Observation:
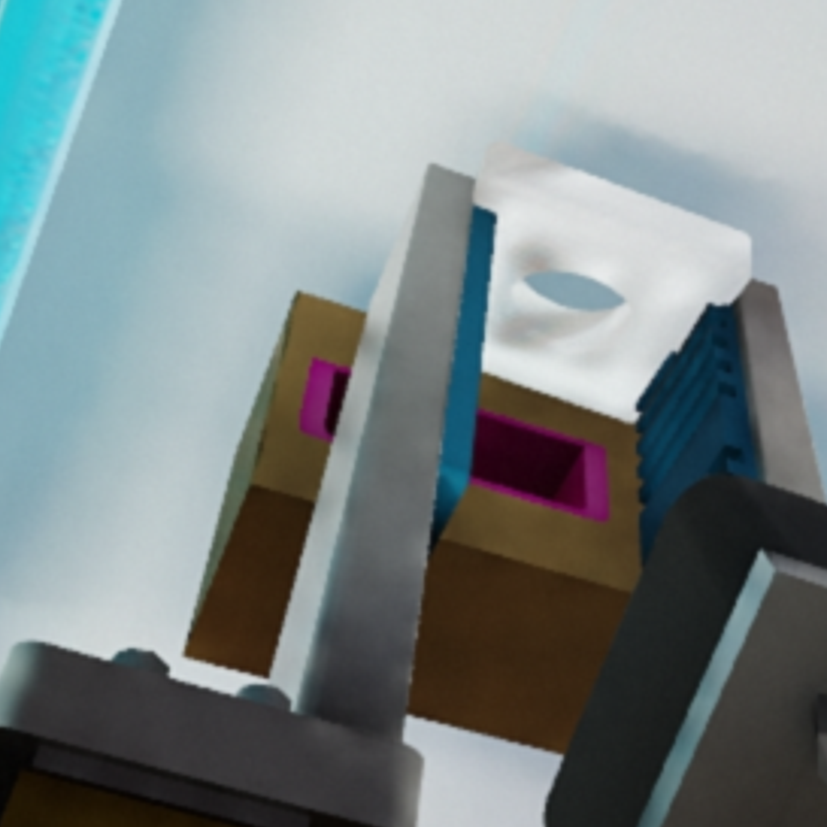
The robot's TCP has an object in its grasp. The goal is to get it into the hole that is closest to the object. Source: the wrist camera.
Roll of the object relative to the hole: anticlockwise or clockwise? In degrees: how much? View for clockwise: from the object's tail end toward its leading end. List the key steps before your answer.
Across its leading end, its midline runs from [419, 331] to [637, 408]
Matched to the hole, that would run from [418, 336] to [637, 403]
So it's rolled about 3° clockwise
=> Clockwise, 3°
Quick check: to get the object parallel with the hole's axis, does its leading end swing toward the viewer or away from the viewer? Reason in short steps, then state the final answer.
If it were straight, the object would be seen about 53° from end-on
It's seen about 47° from end-on
Its tail end leans 53 - 47 = 6° toward the viewer, so its leading end points away from the viewer
=> Toward
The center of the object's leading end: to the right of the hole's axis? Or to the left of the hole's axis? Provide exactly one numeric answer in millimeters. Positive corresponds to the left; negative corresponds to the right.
-4.0
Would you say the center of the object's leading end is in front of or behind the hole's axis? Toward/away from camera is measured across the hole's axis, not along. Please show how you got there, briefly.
Leading end at [530, 370], hole at [459, 439]
Gap along the axis ≈ 18.0 mm
Pushed straight in, it lands at [479, 464]
Its miss has a component of 12.6 px toward the viewer
Scale that way ≈ 4.85 px/mm
Offset = 12.6 / 4.85 = 2.6 mm
=> In front
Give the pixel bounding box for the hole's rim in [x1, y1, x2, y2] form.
[322, 369, 587, 511]
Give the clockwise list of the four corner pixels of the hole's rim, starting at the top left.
[334, 369], [584, 446], [587, 511], [322, 432]
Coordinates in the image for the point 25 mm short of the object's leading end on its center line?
[608, 233]
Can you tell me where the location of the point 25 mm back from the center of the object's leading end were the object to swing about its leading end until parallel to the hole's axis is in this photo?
[610, 219]
